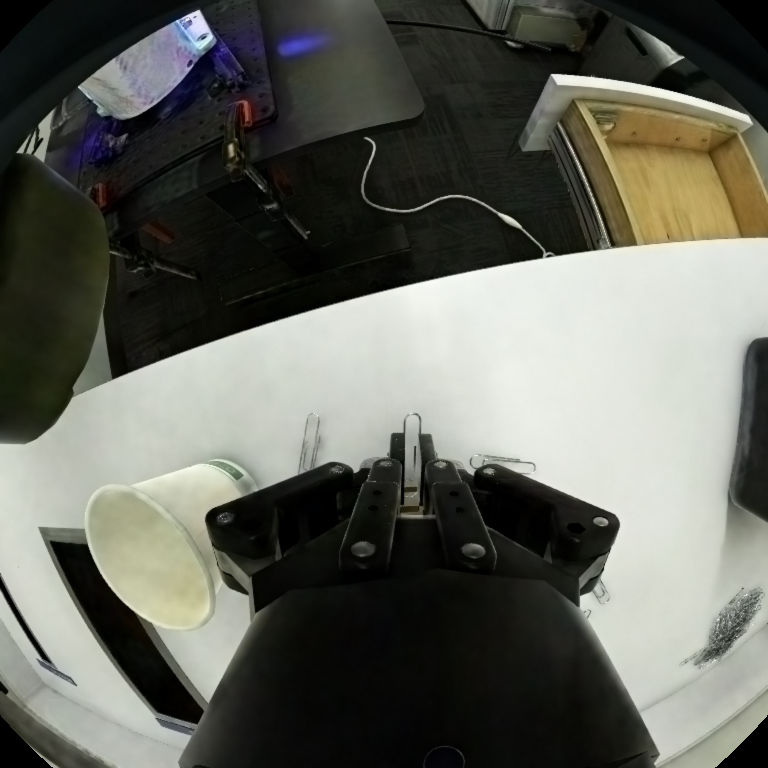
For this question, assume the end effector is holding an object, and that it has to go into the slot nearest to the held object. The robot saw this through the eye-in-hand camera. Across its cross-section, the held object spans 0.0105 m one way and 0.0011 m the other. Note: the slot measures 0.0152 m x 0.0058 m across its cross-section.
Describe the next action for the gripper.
Tilt the object's rear end 4 degrees left and 6 degrees to the near side, pivoting on its leading end. Turn it 10 degrees clockwise, as seen from its rear end. Move the object 2.3 mm left. Then push it straight in.

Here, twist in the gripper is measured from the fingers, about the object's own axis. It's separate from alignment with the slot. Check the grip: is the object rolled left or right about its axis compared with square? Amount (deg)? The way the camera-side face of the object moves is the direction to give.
right, 11 degrees
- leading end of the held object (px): (409, 498)
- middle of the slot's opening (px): (405, 509)
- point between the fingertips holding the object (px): (410, 449)
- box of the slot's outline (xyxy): [392, 505, 419, 513]
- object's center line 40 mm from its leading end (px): (411, 429)
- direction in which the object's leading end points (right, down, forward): [0.00, 0.98, 0.21]
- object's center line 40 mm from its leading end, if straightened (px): (405, 433)
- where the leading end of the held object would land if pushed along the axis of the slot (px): (410, 508)
